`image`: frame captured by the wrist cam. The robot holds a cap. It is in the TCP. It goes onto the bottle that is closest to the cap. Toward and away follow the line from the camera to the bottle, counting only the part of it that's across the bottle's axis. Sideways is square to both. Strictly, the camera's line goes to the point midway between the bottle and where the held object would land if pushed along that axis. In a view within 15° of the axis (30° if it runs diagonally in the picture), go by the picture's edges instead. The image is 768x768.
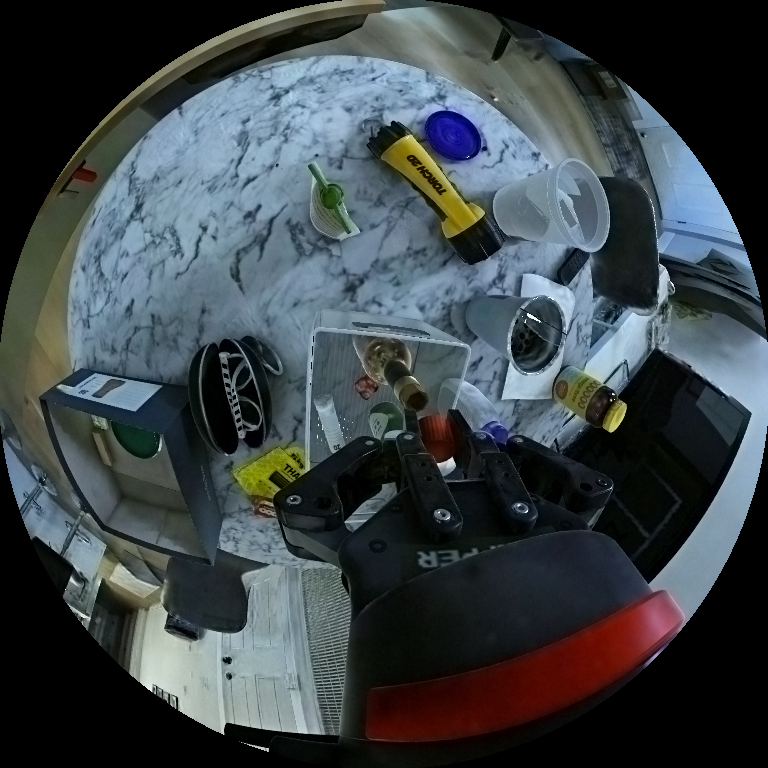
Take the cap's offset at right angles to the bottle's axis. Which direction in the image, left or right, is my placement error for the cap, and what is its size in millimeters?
Left, 1.6 mm

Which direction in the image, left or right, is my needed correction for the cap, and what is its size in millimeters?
Right, 1.6 mm

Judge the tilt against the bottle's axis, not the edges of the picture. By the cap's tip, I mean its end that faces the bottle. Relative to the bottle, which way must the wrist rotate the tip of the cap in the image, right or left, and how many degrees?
Left, 17 degrees
